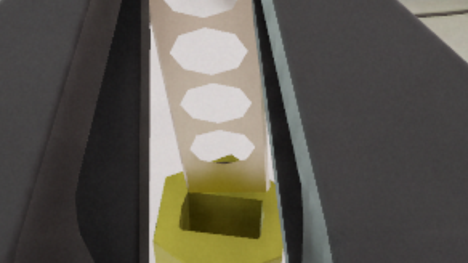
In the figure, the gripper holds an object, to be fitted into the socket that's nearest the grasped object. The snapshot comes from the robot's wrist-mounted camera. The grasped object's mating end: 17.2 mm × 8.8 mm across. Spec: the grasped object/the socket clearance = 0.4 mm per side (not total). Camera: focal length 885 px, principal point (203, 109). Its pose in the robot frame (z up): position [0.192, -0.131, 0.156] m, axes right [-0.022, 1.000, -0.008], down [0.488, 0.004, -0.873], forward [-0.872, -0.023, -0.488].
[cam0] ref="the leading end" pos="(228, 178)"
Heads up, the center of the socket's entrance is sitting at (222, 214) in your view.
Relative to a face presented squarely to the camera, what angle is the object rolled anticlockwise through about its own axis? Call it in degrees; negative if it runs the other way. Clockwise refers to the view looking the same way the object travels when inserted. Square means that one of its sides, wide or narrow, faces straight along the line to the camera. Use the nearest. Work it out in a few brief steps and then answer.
Across its leading end, its midline runs from (188, 178) to (269, 177)
Square to the camera, that would run from (188, 183) to (269, 172)
So it's rolled about 7° clockwise
So: -7

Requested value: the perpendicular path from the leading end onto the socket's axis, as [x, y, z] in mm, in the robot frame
[3.1, -1.4, -1.5]

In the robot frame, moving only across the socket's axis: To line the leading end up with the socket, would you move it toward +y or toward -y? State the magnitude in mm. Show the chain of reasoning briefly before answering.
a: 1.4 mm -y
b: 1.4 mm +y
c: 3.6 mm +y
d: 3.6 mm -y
Move to the right ≈ -1.4 mm, along [0.00, 1.00, 0.00]
Move away from the viewer ≈ -3.5 mm, along [-0.90, 0.00, 0.43]
y: -1.4 × 1.0 + -3.5 × 0.0 = -1.4 mm
So: a

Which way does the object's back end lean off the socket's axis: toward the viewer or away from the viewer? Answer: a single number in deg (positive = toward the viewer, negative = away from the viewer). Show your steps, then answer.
If it were straight, the object would be seen about 31° from end-on
It's seen about 31° from end-on
Its back end leans 31 - 31 = 0°
So: 0

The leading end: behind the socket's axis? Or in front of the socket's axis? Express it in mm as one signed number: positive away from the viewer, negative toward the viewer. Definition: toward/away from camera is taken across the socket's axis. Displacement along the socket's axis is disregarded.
3.5

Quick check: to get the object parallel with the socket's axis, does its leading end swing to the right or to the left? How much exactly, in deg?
4° left

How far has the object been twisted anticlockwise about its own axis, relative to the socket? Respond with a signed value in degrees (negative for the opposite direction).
6

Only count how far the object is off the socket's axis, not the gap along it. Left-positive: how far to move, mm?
1.4 mm

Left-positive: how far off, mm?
-1.4 mm
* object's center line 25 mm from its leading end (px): (220, 109)
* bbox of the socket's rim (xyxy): [177, 191, 265, 239]
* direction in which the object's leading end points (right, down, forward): [0.09, 0.57, 0.82]
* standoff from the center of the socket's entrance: 9.7 mm
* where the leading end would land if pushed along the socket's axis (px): (228, 200)
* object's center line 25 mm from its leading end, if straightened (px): (229, 108)
